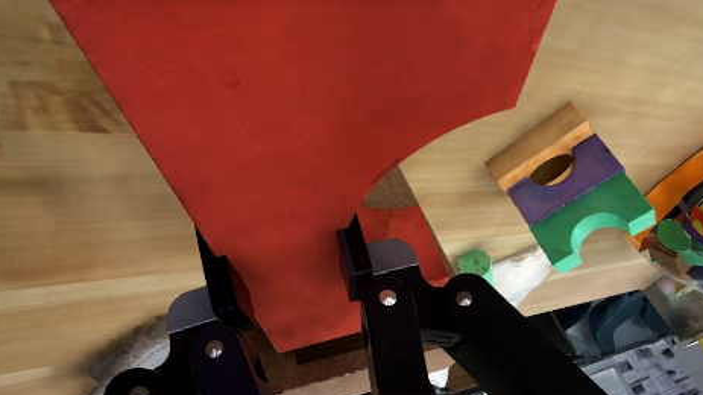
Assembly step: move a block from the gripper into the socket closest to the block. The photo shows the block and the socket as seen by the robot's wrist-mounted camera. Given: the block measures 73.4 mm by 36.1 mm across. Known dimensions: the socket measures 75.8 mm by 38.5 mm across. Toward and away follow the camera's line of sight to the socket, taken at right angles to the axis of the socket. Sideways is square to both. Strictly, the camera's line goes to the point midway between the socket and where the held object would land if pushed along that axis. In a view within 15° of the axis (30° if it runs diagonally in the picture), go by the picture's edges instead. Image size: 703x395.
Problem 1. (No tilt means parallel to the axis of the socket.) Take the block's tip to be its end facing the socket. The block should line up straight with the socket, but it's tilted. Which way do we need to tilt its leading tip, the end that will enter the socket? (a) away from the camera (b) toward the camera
b
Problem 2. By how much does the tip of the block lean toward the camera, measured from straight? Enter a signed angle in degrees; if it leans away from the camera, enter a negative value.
-11°
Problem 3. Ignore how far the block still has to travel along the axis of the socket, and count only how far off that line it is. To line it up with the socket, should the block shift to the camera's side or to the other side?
the other side
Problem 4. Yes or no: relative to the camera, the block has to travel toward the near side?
No
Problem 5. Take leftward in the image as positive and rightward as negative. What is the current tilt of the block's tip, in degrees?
-12°
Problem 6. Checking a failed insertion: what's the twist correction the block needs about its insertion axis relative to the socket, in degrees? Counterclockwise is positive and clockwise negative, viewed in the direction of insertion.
4°
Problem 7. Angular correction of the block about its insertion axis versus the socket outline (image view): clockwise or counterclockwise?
counterclockwise
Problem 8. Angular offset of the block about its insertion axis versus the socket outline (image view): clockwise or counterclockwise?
clockwise
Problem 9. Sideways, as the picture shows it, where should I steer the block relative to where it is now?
Further right
